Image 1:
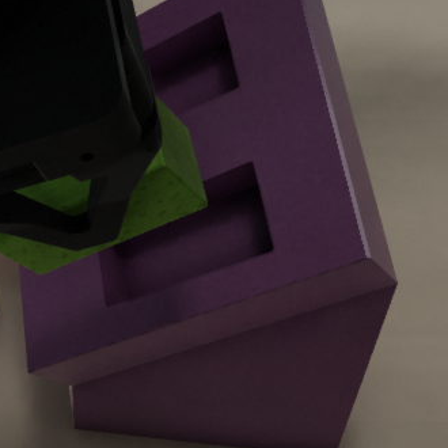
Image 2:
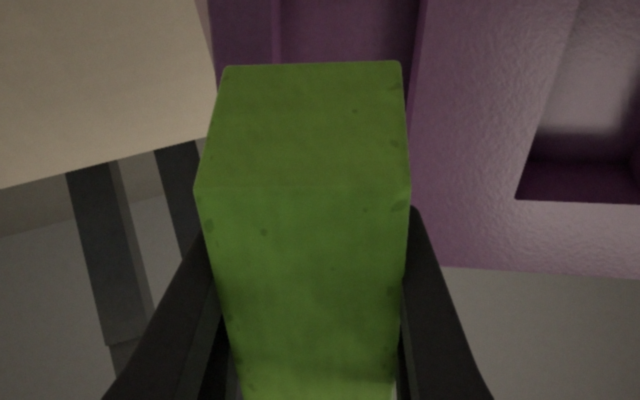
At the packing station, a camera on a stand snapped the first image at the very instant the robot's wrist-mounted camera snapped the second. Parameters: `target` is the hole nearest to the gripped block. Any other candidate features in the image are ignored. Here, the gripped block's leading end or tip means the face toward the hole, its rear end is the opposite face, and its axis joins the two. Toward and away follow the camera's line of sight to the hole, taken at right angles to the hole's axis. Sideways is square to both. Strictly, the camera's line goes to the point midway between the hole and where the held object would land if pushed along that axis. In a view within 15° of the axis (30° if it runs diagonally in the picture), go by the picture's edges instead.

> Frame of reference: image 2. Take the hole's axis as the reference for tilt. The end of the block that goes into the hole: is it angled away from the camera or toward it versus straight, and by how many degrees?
Toward the camera, 3°

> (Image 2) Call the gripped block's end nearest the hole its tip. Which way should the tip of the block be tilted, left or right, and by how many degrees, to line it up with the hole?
Right, 2 degrees

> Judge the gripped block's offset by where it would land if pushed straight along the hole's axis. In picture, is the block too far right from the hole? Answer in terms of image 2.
No

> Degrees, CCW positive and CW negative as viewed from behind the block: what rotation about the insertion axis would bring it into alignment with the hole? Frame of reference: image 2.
-3°

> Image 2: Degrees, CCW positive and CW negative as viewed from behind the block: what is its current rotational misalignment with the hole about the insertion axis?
3°

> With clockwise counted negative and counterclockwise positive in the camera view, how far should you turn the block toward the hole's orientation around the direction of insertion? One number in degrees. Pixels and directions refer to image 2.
-3°
